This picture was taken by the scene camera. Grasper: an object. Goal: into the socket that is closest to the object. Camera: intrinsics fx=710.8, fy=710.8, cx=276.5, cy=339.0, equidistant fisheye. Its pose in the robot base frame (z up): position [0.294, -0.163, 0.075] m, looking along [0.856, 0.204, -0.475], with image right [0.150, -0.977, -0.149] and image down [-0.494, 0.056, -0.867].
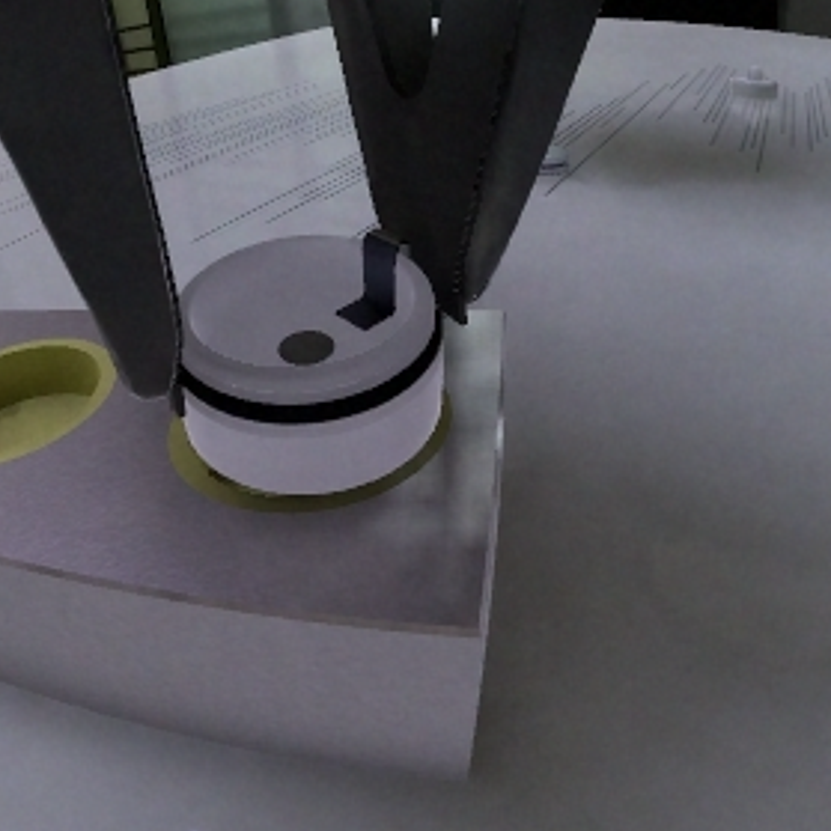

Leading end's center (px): (312, 400)
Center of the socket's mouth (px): (307, 414)
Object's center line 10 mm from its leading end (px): (303, 322)
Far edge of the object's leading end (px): (300, 326)
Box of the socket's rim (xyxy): [188, 352, 430, 497]
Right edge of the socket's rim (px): (428, 395)
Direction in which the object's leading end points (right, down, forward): [0.11, 0.80, 0.59]
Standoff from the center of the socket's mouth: 5 mm
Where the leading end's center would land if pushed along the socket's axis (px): (317, 438)
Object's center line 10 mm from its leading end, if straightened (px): (299, 316)

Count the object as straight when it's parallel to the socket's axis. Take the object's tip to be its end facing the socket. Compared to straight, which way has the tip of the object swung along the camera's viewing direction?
Away from the camera

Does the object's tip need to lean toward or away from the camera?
It needs to lean toward the camera.

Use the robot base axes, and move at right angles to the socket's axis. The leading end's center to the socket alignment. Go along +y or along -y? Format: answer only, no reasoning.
+y

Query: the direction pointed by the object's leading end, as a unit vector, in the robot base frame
[0.13, 0.06, -0.99]

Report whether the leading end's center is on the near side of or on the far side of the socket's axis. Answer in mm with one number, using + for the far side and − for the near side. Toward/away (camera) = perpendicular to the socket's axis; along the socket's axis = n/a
-5

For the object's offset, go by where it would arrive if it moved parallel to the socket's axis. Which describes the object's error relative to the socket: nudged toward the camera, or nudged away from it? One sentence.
It's nudged toward the camera.

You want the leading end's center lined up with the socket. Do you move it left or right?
Left

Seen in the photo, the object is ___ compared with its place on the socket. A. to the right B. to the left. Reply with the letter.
A
